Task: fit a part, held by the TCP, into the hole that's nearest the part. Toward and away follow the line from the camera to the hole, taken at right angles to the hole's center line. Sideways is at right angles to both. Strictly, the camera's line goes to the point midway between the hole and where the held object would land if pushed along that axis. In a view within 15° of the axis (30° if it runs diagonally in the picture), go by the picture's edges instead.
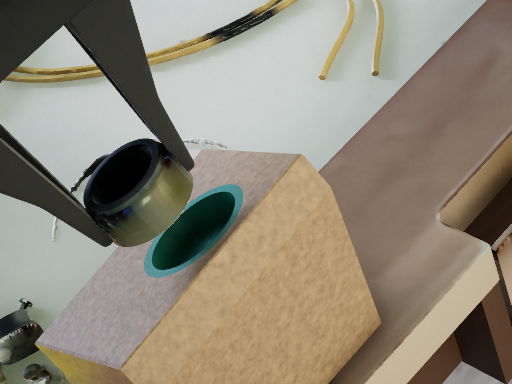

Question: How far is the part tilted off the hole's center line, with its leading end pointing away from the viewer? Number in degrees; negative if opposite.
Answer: 9

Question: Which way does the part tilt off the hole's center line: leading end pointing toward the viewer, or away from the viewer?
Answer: Away

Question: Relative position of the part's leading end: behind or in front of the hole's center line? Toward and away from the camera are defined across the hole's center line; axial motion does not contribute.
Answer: In front

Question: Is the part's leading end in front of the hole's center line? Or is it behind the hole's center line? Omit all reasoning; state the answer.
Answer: In front

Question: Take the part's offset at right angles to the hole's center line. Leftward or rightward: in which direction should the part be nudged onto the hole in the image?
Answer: Rightward

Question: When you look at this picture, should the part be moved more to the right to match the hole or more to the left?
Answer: right

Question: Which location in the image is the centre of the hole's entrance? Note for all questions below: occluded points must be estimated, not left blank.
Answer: (193, 230)

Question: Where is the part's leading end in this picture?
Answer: (152, 207)

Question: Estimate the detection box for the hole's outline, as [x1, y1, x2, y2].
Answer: [151, 191, 235, 270]

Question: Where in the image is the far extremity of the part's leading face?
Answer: (135, 188)

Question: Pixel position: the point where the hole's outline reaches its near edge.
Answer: (207, 245)

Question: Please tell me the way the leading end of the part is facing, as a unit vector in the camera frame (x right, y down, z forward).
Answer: [0.56, 0.63, 0.54]

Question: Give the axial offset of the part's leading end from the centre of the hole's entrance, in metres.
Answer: 0.0195 m

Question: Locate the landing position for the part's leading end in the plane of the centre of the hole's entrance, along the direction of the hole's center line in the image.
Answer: (188, 246)

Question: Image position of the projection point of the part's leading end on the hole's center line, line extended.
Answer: (157, 191)
